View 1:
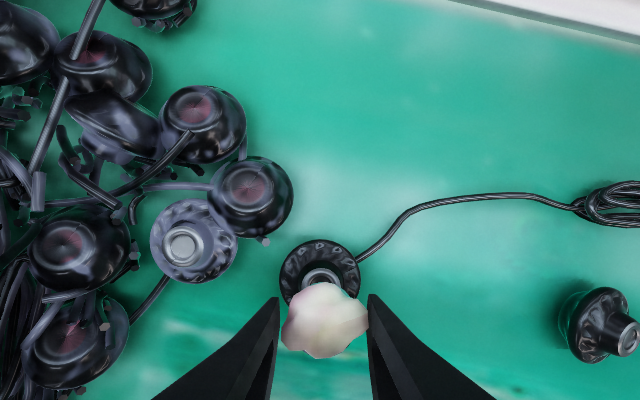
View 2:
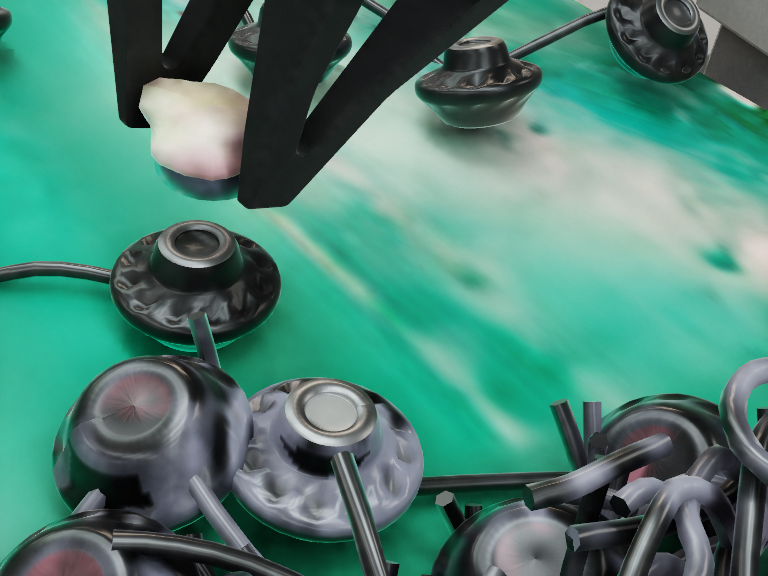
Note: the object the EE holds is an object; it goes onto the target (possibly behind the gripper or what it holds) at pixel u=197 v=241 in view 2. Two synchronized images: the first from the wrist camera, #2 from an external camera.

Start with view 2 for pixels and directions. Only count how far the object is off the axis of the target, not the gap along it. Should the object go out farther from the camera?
No
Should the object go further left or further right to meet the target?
left
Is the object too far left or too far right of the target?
right
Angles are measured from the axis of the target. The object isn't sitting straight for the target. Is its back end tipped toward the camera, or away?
Toward
